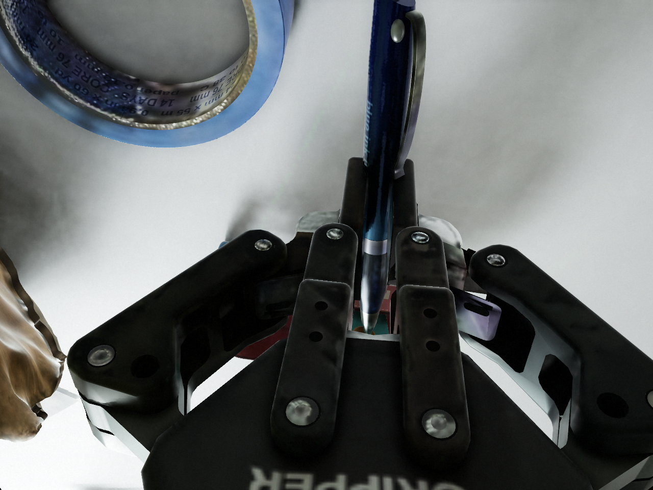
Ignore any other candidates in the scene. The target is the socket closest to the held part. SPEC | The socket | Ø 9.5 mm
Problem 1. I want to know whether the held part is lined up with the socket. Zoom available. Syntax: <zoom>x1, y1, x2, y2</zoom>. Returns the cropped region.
<zoom>250, 260, 390, 400</zoom>
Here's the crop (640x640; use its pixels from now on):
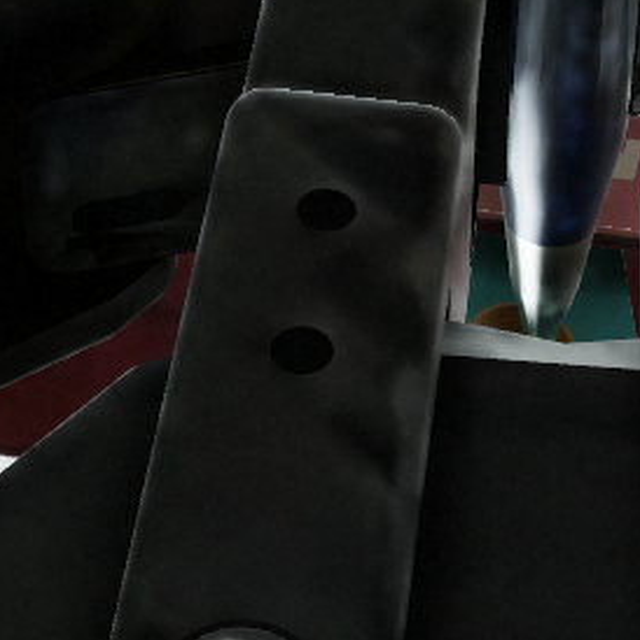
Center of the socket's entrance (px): (520, 351)
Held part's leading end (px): (540, 336)
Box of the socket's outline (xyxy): [467, 305, 573, 398]
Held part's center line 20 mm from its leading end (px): (554, 168)
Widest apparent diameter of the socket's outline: 109 px
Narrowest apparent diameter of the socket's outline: 89 px
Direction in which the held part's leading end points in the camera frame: [-0.01, 0.75, 0.66]
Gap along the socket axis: 11 mm
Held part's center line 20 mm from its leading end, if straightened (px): (589, 198)
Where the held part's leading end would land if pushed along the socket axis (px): (517, 403)
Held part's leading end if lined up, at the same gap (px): (543, 283)

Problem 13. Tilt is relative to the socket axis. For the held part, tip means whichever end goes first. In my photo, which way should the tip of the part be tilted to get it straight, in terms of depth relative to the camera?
Away from the camera

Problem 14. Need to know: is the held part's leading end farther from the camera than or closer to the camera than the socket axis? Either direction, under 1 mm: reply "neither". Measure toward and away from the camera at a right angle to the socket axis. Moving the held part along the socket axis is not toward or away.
Closer

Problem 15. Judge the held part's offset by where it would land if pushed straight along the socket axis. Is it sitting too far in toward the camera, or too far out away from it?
Too far in toward the camera
